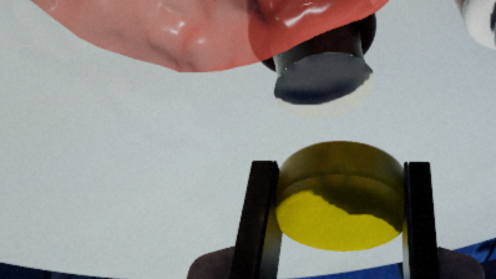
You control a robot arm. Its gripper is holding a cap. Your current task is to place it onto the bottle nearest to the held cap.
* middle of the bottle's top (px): (325, 88)
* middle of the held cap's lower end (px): (342, 180)
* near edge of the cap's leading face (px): (336, 140)
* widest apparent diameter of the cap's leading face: 127 px
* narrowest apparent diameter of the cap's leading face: 71 px
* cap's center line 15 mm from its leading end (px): (340, 223)
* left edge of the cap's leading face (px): (280, 182)
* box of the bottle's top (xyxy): [274, 53, 374, 119]
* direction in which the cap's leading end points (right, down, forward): [0.01, -0.77, 0.64]
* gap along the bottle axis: 37 mm
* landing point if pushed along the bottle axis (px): (324, 89)
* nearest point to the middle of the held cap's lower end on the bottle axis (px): (343, 179)
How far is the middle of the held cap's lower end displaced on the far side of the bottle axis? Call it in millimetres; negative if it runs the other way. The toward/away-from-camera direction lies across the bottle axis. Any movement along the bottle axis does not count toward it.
0
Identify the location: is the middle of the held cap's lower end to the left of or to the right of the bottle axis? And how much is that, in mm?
0 mm
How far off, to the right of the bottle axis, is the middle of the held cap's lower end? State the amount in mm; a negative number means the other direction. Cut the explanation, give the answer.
0
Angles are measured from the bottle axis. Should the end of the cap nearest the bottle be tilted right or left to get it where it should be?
left
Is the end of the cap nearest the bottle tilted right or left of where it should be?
right
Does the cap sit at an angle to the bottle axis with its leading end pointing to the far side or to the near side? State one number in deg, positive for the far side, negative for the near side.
+7
